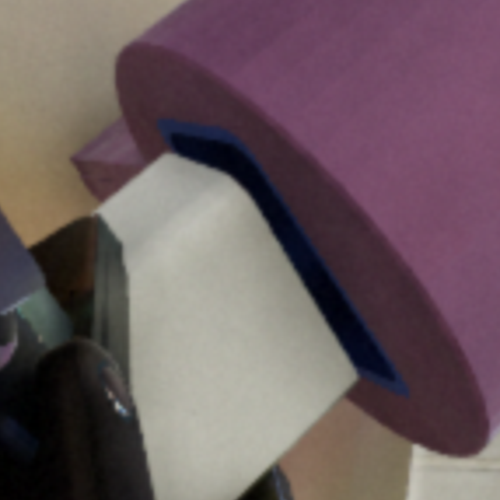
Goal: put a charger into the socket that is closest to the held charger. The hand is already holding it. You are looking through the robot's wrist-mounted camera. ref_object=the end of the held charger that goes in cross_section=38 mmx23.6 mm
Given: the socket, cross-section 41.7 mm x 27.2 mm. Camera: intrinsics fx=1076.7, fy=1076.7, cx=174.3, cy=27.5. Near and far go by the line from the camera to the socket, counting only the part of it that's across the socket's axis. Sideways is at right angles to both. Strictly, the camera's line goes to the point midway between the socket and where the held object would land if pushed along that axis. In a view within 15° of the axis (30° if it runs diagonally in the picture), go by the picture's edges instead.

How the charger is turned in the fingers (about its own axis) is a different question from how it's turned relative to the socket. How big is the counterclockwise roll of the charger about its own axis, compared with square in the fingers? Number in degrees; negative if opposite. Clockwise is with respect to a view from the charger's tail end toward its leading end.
-2
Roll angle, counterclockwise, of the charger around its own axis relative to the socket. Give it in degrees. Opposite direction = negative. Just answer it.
-6
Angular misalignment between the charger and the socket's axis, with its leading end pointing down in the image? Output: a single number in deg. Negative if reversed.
0
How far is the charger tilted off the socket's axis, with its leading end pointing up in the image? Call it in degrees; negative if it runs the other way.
0
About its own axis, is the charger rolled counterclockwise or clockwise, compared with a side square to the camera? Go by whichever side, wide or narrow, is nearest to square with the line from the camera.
Clockwise
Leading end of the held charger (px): (264, 262)
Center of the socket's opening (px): (277, 253)
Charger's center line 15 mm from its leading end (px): (184, 333)
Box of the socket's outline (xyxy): [162, 131, 407, 389]
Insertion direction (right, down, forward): [0.75, -0.58, 0.32]
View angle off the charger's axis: 76°
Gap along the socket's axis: 2.4 mm
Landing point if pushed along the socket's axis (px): (276, 251)
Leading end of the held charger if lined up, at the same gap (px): (265, 264)
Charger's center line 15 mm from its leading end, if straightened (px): (185, 334)
